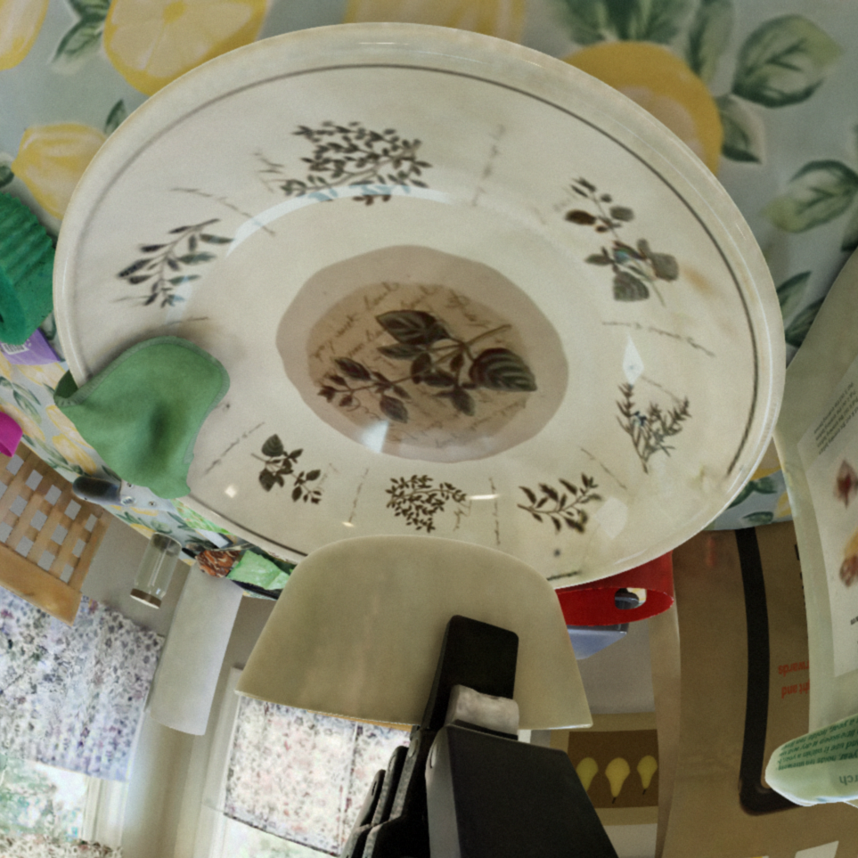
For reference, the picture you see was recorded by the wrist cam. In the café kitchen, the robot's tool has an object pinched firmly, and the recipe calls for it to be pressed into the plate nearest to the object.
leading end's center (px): (425, 579)
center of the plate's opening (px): (377, 471)
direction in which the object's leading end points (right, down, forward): [0.08, -0.81, 0.58]
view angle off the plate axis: 59.2 deg
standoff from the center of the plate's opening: 36 mm
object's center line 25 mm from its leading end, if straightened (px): (417, 632)
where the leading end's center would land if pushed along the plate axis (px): (435, 512)

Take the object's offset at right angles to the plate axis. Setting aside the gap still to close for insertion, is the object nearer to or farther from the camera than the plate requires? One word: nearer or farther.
farther

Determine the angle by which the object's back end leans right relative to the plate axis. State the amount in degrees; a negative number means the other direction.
3.0

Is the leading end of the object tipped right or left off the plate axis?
left

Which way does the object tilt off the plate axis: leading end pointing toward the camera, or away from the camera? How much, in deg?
away, 1.3 deg
